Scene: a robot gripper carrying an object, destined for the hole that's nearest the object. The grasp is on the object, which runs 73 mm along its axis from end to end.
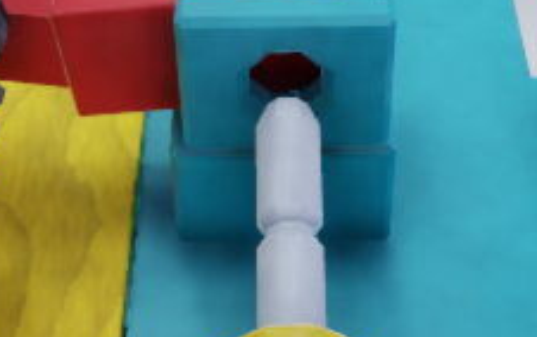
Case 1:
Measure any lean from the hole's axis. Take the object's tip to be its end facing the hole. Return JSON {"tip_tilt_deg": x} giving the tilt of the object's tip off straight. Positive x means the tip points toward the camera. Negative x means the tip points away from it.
{"tip_tilt_deg": 16}

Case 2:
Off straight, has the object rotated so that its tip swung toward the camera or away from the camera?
Toward the camera
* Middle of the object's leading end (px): (287, 106)
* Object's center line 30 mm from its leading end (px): (291, 319)
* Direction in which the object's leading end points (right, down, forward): [-0.01, -0.88, 0.48]
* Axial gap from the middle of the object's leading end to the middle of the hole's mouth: 3.6 mm
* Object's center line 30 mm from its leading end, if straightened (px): (286, 281)
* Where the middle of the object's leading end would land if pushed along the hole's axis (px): (287, 88)
